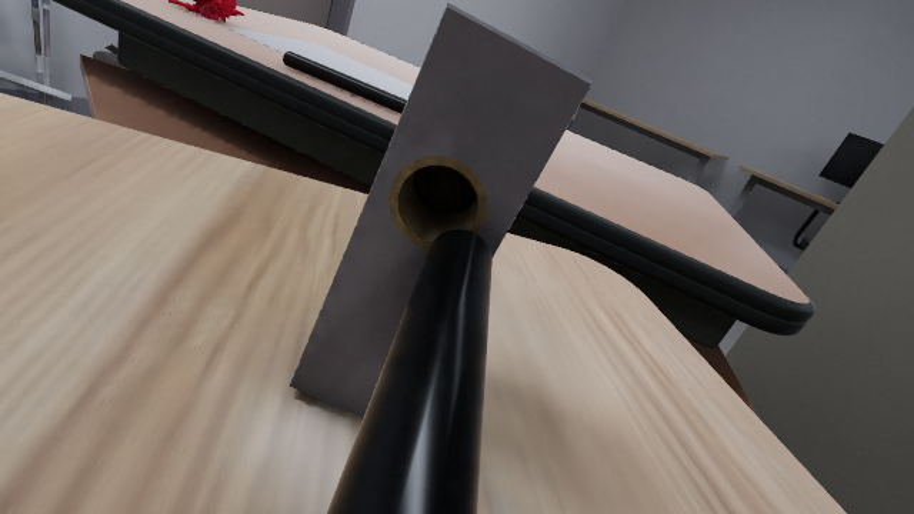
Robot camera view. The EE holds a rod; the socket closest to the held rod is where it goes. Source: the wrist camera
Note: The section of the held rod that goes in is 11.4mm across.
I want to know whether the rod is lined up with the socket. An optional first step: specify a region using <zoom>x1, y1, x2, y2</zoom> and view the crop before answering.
<zoom>340, 140, 620, 420</zoom>
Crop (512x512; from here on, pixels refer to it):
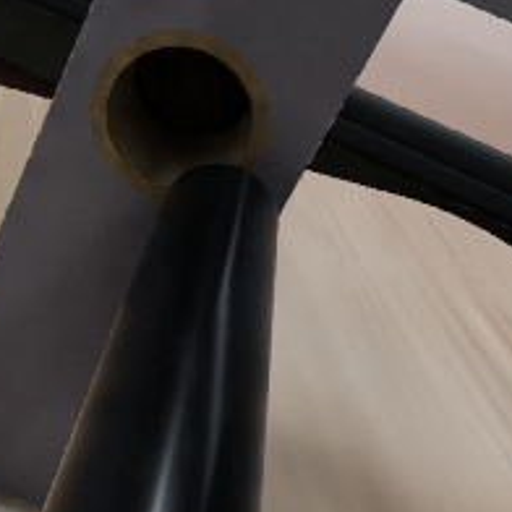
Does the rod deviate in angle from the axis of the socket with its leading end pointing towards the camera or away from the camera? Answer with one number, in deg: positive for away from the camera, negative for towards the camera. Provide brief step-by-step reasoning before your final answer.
Leading end at (220, 214)
30 mm back along its center line: (178, 403)
If it were straight, that would be at (182, 401)
The difference has a component of 3.6 px away from the camera
At about 12.79 px/mm, that's 3.6 / 12.79 = 0.3 mm
Its tail end leans asin(0.3 / 30) = 1° that way, so its leading end points towards the camera
So: -1
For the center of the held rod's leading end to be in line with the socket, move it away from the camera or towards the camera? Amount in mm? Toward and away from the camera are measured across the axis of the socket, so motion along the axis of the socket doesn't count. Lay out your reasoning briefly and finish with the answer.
Leading end at (220, 214), socket at (178, 119)
Gap along the axis ≈ 4.2 mm
Pushed straight in, it lands at (223, 197)
Its miss has a component of 62.0 px away from the camera
Scale that way ≈ 9.45 px/mm
Offset = 62.0 / 9.45 = 6.6 mm
So: towards, 6.6 mm
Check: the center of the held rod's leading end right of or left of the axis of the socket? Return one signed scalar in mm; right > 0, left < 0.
6.4
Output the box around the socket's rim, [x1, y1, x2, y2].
[106, 46, 252, 188]
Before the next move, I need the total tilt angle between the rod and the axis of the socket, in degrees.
1 degree
